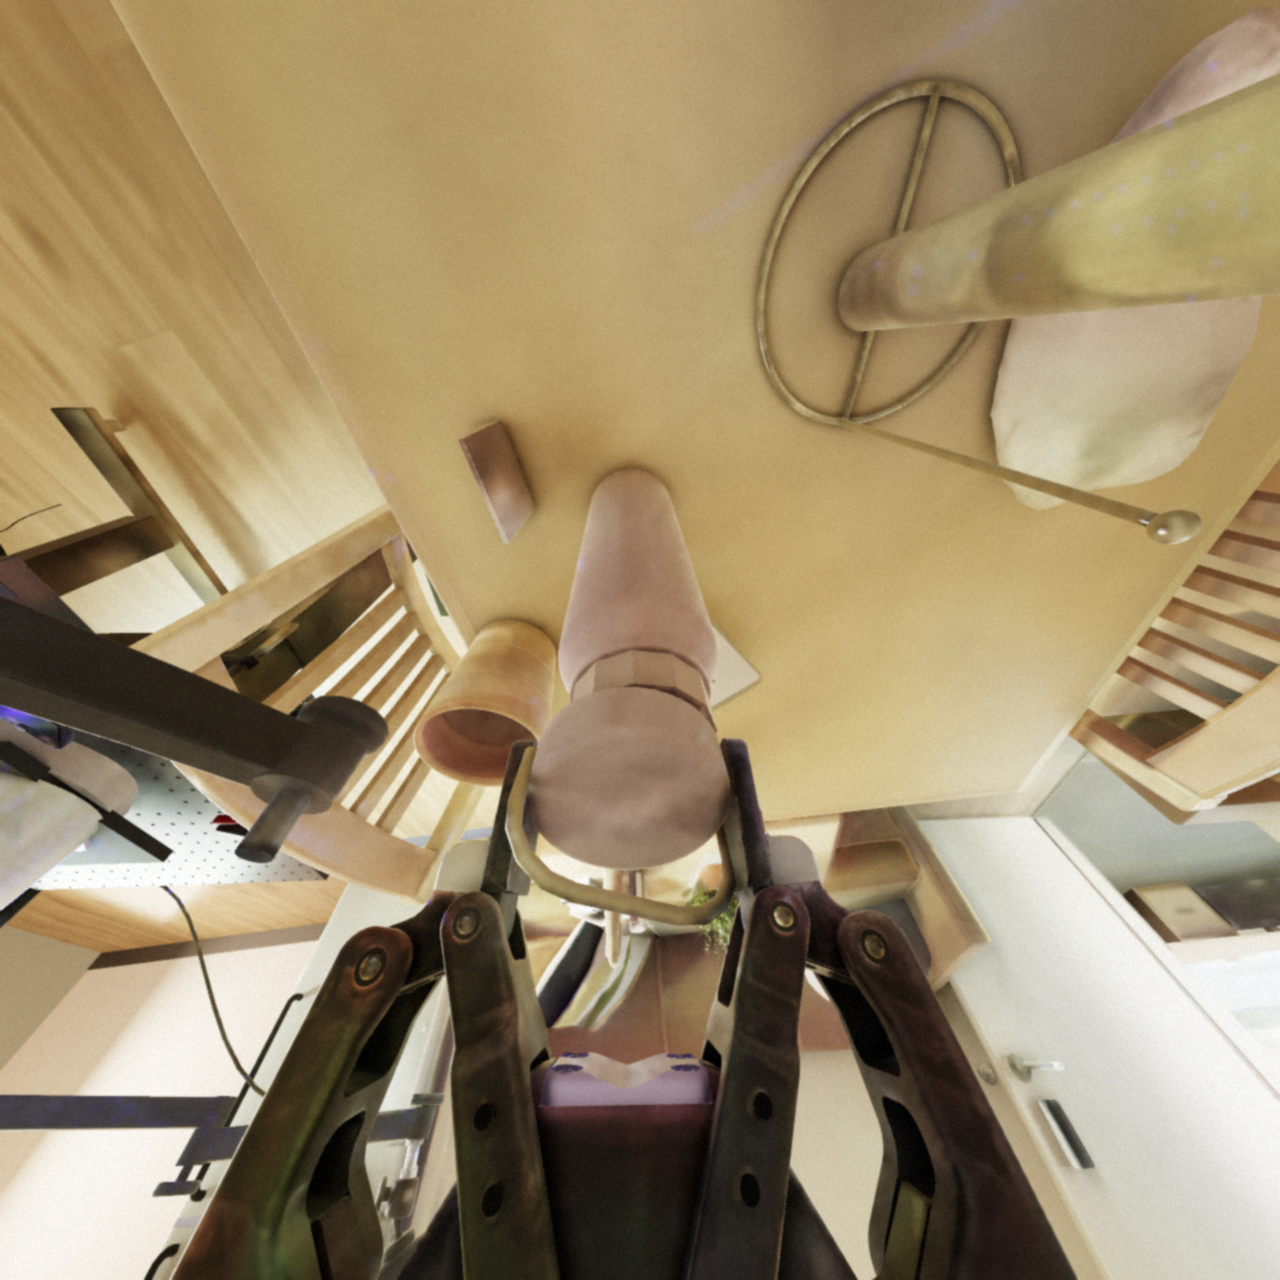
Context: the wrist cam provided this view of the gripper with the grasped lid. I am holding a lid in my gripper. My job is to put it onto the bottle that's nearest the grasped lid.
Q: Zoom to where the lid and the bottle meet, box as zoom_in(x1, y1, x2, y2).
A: zoom_in(460, 590, 880, 1010)
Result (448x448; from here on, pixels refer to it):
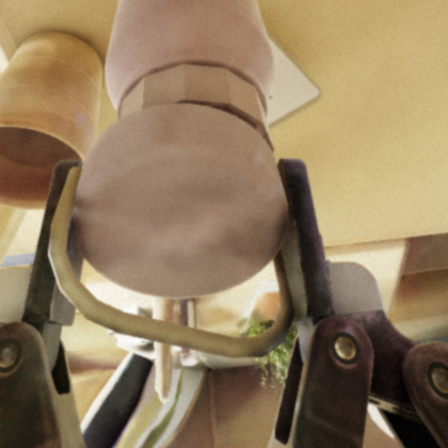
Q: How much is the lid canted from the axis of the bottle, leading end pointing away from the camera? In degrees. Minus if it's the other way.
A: 9
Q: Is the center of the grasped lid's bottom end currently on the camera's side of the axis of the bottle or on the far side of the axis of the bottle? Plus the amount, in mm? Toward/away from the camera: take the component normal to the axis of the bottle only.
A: camera's side, 2.9 mm
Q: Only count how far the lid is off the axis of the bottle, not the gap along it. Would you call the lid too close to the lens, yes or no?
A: Yes
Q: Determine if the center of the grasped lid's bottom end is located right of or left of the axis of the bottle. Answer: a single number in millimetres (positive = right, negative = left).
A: -4.6
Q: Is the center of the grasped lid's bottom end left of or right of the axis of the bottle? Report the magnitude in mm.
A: left, 4.6 mm
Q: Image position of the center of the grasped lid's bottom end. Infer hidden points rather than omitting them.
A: [180, 182]
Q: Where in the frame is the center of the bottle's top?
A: [194, 158]
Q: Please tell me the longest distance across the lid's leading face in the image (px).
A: 195 px
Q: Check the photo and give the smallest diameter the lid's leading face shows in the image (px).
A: 144 px
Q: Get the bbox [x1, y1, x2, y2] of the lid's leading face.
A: [82, 102, 277, 246]
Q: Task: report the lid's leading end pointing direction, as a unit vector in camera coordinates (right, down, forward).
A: [-0.02, -0.47, 0.88]
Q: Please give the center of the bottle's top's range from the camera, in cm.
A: 14.2 cm
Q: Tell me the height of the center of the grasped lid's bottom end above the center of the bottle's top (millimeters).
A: 11.5 mm
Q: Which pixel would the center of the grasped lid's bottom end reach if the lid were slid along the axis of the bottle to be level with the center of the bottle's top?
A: [180, 152]
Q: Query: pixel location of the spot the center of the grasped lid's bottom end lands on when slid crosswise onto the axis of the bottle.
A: [195, 187]
